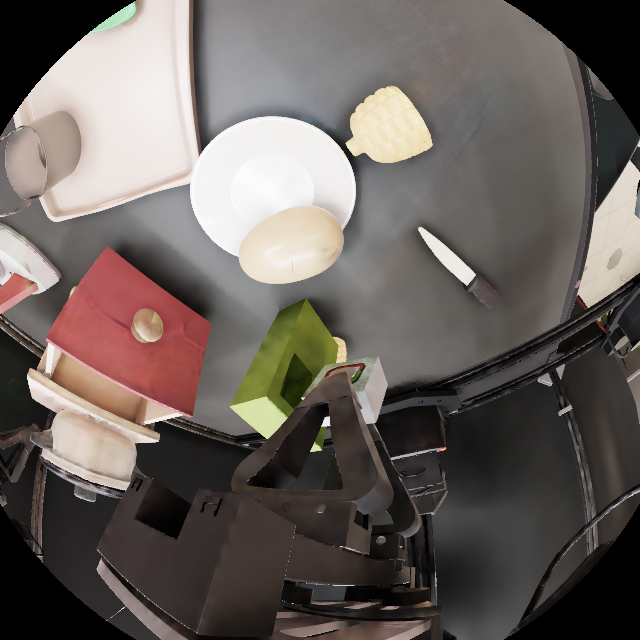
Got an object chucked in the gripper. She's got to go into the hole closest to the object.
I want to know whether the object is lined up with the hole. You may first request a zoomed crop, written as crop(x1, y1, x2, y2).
crop(210, 320, 400, 510)
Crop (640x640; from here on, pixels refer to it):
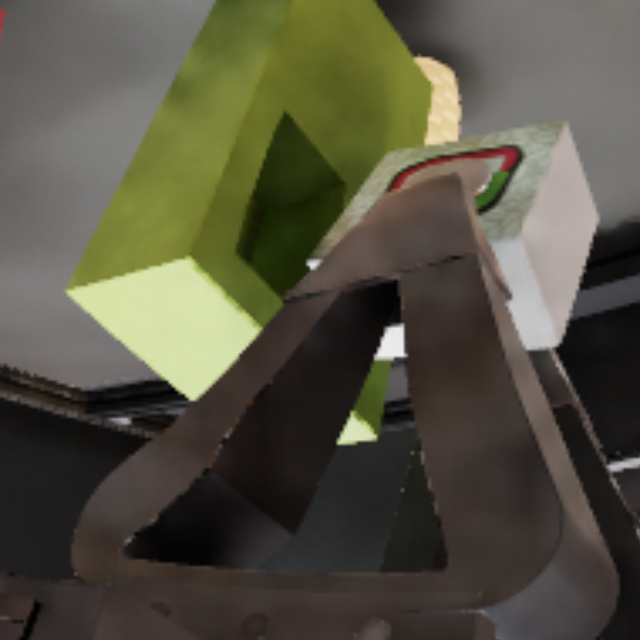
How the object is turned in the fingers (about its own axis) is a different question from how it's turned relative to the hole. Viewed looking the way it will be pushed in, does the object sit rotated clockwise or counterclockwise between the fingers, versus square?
clockwise
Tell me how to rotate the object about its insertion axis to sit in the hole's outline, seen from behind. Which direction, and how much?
Counterclockwise, 15.3 degrees
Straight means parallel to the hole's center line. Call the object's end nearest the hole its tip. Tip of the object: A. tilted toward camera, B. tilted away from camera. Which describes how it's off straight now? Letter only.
B
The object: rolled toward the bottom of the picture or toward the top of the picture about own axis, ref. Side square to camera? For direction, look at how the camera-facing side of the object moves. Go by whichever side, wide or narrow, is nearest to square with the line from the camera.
down
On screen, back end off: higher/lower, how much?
Lower, 8.9°
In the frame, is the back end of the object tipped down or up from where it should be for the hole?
down
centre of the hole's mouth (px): x=297, y=215
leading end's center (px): x=370, y=251
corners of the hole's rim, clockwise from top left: x=282, y=106, x=348, y=187, x=313, y=331, x=232, y=249
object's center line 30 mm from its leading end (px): x=529, y=232
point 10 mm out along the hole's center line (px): x=341, y=200
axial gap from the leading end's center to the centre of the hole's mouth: 12.6 mm
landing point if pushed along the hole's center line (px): x=313, y=267
